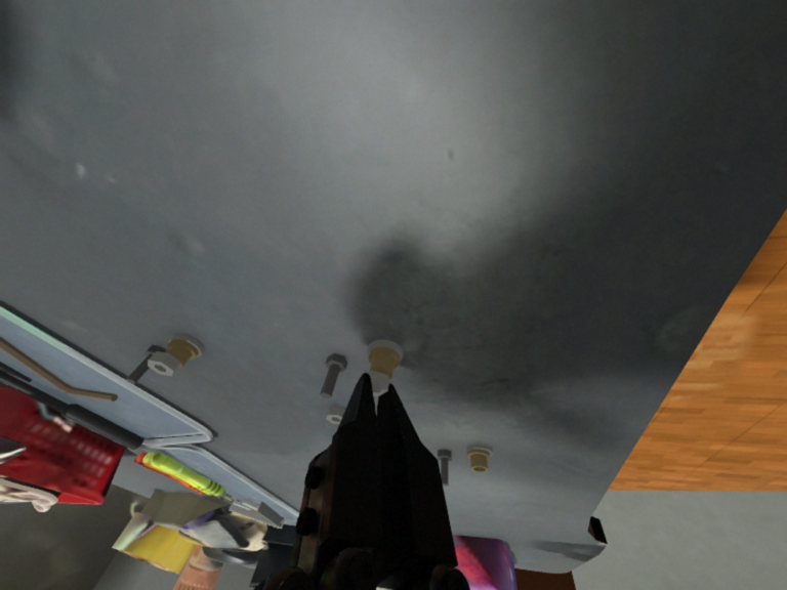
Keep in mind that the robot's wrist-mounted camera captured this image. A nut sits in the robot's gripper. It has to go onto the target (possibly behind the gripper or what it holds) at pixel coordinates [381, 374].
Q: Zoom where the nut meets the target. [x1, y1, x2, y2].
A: [330, 330, 440, 440]
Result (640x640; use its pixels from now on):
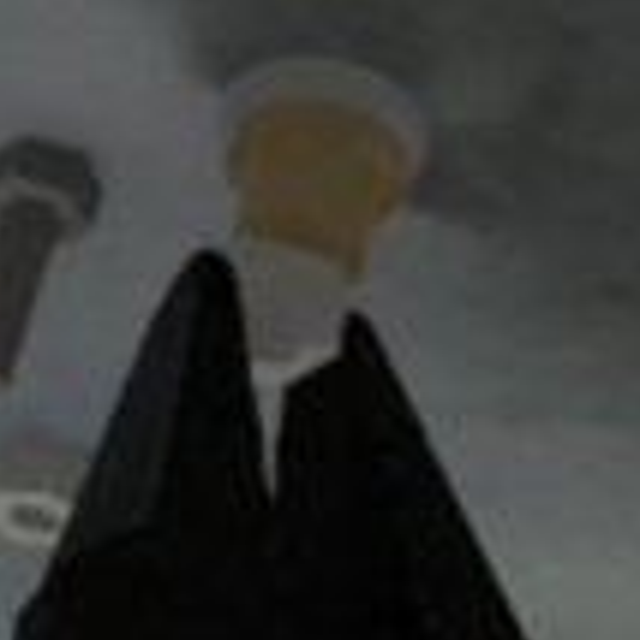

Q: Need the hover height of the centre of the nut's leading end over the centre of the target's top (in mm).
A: 3 mm

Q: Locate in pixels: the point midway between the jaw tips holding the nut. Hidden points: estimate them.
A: (260, 274)

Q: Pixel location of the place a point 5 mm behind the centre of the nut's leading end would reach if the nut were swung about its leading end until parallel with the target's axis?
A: (258, 343)

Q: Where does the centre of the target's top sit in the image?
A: (298, 256)

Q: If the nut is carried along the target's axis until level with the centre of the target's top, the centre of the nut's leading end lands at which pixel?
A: (277, 251)

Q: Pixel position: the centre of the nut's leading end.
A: (271, 281)

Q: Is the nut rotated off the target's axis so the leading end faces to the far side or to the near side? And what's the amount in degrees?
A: near side, 6 deg

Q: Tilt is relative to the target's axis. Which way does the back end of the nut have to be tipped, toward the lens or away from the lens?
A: Toward the lens

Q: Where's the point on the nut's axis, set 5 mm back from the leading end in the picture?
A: (257, 346)

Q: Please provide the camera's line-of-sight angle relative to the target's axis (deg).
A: 57 deg

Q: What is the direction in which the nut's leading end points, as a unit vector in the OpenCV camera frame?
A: [0.14, -0.72, 0.68]
